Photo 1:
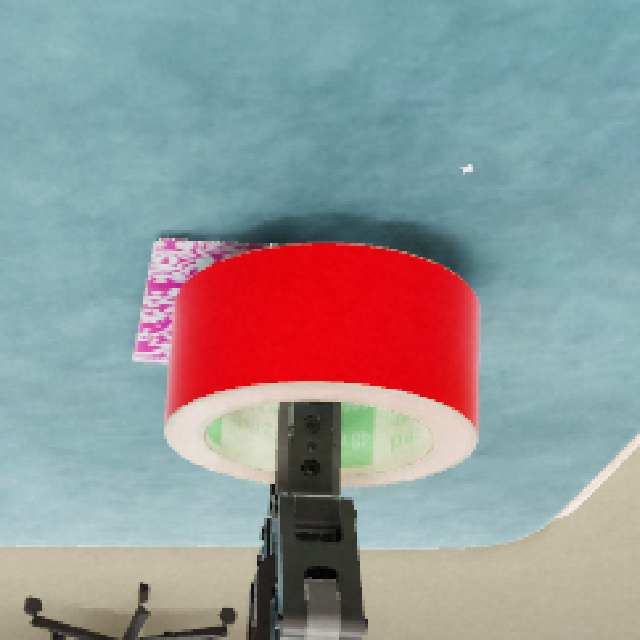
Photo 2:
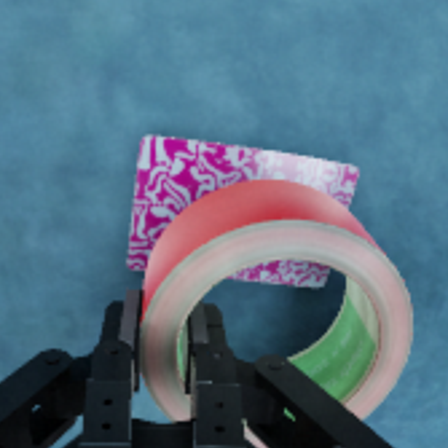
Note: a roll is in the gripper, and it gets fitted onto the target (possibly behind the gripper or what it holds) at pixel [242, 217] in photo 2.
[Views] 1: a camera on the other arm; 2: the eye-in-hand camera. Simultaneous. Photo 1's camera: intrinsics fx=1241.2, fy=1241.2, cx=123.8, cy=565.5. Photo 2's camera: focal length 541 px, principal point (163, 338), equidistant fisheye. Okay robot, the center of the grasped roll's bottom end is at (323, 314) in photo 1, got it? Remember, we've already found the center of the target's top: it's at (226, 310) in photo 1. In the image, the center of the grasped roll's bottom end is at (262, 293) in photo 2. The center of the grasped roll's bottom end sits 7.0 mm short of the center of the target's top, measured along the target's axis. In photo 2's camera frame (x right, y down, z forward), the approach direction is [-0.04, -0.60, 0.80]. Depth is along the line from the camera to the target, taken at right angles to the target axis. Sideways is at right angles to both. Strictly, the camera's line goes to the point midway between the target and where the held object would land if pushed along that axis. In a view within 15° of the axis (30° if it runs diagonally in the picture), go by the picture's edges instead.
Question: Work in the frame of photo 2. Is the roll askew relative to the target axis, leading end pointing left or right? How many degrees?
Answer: Right, 1°
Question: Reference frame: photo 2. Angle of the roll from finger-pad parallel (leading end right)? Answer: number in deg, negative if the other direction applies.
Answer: 0
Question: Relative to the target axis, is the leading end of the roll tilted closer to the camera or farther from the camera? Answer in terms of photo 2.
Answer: Farther
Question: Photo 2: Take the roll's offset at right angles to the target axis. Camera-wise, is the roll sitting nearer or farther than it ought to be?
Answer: farther
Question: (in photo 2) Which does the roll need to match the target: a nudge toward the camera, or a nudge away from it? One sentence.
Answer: It needs a nudge toward the camera.
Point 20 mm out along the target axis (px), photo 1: (227, 363)
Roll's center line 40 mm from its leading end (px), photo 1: (318, 427)
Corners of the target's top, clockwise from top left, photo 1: (155, 238), (338, 248), (284, 368), (134, 362)
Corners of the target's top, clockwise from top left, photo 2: (140, 136), (360, 167), (324, 287), (127, 269)
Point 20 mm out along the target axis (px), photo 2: (251, 239)
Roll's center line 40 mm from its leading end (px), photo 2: (278, 346)
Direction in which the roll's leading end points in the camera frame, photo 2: [0.01, -0.55, 0.84]
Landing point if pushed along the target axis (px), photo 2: (259, 284)
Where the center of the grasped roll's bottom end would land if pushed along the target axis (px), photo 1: (322, 295)
